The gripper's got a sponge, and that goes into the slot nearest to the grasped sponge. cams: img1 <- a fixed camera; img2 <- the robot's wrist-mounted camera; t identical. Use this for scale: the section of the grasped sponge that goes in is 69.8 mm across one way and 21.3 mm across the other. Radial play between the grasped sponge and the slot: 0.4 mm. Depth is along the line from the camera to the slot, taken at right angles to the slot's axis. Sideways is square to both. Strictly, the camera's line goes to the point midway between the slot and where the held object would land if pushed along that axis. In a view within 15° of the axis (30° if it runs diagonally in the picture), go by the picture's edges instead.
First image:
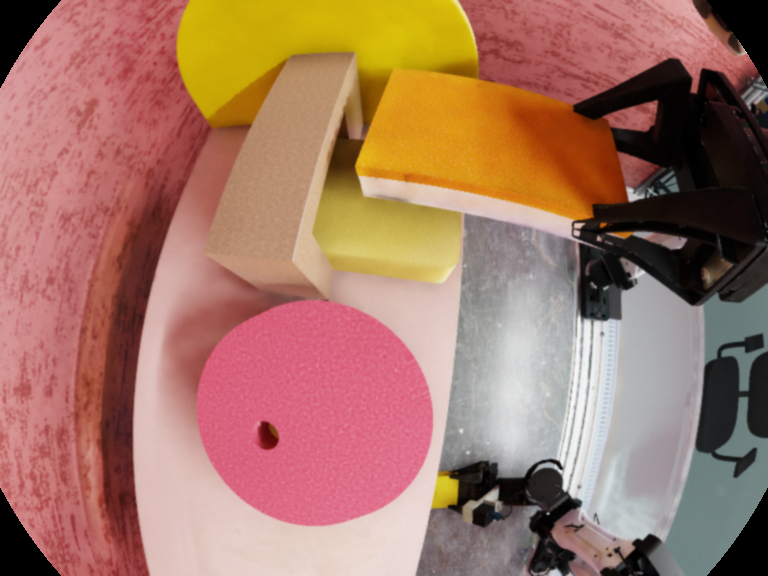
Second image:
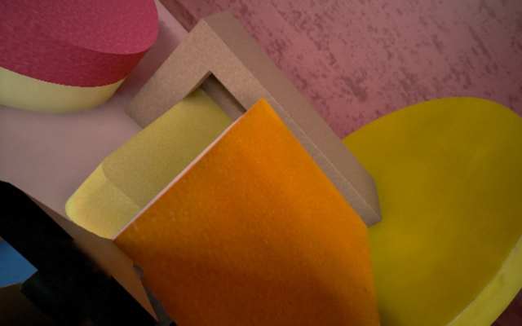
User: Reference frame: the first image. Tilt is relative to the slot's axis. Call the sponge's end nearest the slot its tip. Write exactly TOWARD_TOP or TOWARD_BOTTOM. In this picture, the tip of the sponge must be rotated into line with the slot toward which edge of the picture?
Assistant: TOWARD_BOTTOM
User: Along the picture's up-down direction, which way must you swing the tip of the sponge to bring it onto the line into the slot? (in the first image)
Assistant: Downward
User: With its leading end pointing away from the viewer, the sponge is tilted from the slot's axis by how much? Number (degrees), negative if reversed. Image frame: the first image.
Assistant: 6
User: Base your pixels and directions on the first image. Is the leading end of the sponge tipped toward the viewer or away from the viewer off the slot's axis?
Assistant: away
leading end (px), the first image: [379, 124]
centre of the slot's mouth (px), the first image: [333, 176]
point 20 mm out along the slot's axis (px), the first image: [375, 179]
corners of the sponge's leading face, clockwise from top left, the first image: [393, 67], [395, 97], [362, 196], [355, 166]
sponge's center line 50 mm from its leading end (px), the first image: [488, 141]
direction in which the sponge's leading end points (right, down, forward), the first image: [-0.97, -0.20, 0.12]
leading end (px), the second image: [297, 177]
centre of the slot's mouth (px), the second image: [247, 141]
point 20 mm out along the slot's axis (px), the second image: [236, 162]
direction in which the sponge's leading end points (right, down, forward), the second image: [0.22, -0.39, 0.90]
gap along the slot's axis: 19.6 mm
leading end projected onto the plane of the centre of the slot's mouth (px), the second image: [301, 155]
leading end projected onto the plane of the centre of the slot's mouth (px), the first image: [337, 122]
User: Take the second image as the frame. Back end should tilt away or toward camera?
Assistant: away
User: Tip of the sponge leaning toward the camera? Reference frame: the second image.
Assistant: No
